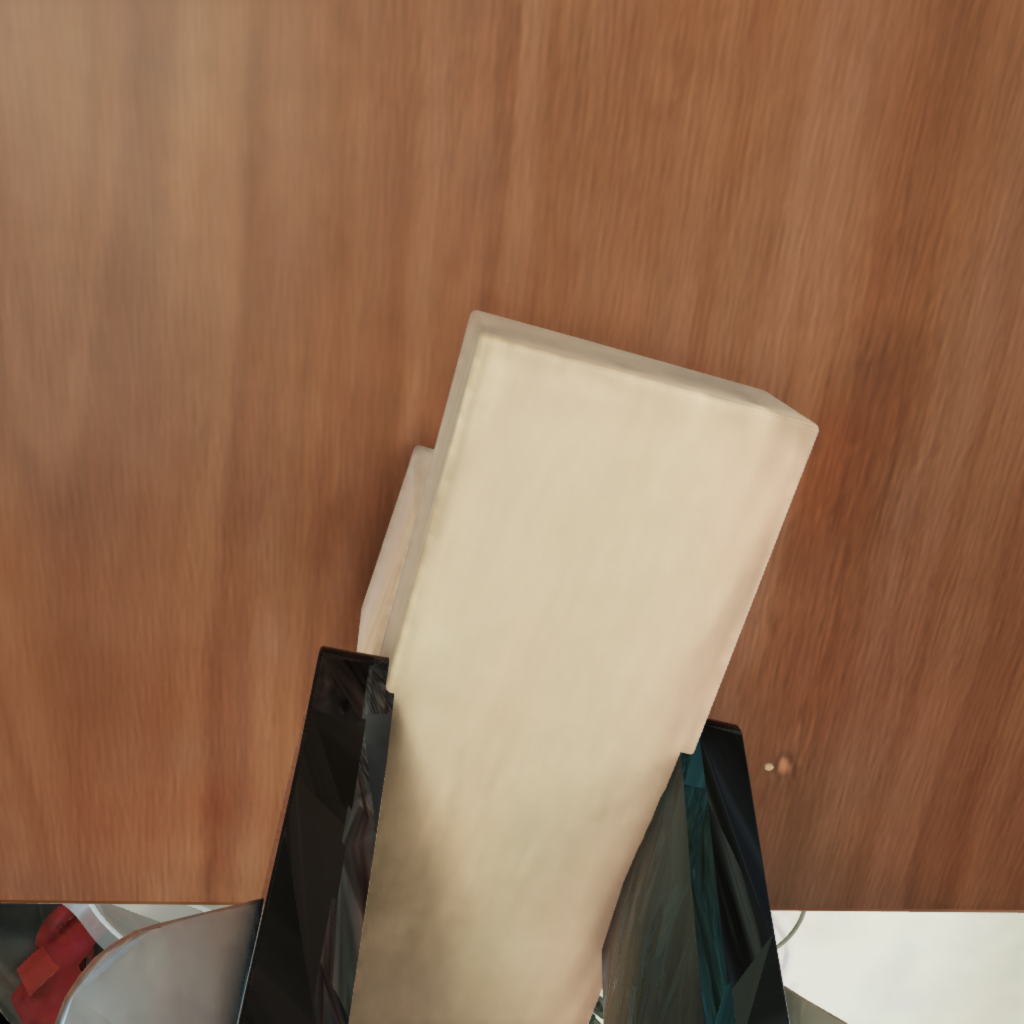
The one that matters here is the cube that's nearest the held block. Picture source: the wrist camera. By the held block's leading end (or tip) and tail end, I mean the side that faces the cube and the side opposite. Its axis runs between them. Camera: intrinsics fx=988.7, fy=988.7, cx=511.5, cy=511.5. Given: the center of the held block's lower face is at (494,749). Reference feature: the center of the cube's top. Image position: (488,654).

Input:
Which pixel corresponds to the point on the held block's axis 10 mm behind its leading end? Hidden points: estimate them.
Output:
(501,806)
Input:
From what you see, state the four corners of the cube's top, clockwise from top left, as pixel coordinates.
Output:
(413,520), (637,584), (554,772), (344,722)
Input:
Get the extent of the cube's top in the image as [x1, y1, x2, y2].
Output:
[344, 520, 637, 772]
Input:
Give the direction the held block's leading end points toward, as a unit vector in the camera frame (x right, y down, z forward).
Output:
[-0.09, -0.34, 0.94]
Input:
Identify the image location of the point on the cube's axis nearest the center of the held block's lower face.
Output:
(500,746)
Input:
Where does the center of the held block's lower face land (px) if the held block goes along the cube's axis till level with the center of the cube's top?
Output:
(483,657)
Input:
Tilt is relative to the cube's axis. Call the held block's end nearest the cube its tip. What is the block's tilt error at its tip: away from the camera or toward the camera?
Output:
The tip is off by 3° away from the camera.
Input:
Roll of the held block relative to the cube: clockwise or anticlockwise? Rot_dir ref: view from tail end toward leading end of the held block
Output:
Anticlockwise
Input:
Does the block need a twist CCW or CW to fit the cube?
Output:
It needs a 3° twist CW.
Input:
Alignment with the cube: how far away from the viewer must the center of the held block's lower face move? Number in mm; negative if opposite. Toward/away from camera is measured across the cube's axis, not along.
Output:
-0.3
